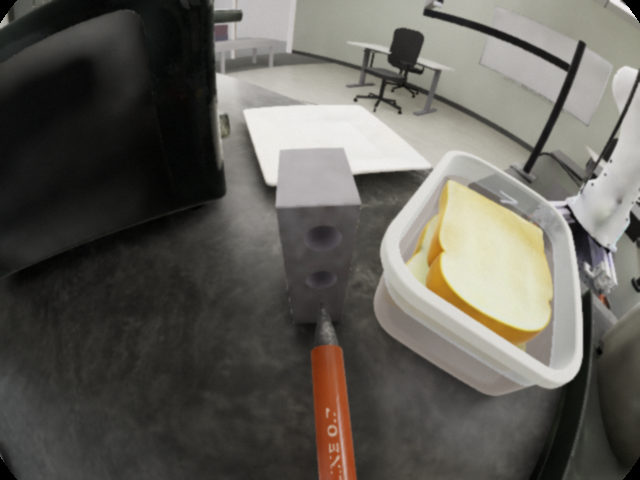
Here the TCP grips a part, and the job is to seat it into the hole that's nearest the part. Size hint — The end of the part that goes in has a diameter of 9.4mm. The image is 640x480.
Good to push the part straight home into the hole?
Not yet. Swing the part's tail end 4 degrees away from the camera, pivoting on its leading end. Then slide it straight in.
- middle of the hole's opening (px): [321, 280]
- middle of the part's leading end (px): [322, 302]
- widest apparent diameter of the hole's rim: 31 px
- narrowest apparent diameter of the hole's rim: 17 px
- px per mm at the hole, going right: 2.2
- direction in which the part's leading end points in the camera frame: [-0.07, -0.70, 0.71]
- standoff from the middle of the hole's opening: 11.5 mm
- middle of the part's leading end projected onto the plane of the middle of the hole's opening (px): [320, 280]
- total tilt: 4 degrees
